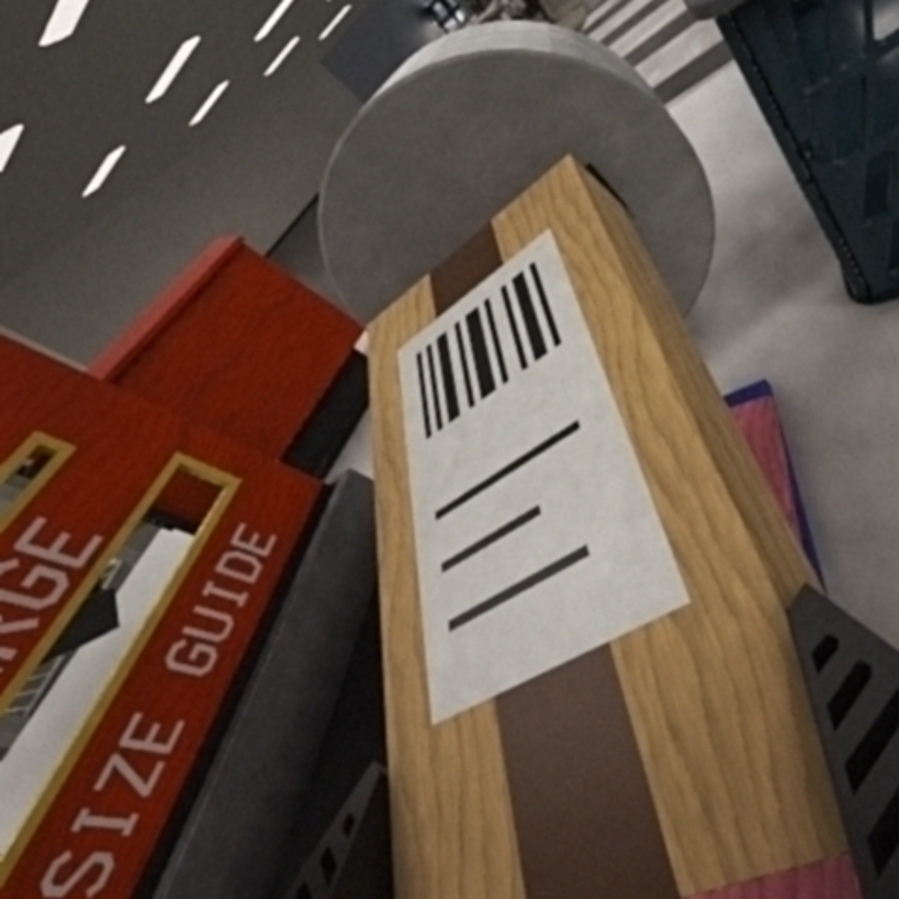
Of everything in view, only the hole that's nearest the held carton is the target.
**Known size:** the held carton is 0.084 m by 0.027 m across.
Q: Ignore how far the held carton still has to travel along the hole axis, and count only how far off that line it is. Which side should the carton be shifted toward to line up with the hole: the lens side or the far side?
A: the far side

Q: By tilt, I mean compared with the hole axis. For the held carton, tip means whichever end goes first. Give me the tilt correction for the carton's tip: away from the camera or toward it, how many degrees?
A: Away from the camera, 13°

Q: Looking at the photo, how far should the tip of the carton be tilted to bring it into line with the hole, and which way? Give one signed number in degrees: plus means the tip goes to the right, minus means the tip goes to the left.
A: 14°

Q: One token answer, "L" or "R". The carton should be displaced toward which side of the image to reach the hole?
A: R
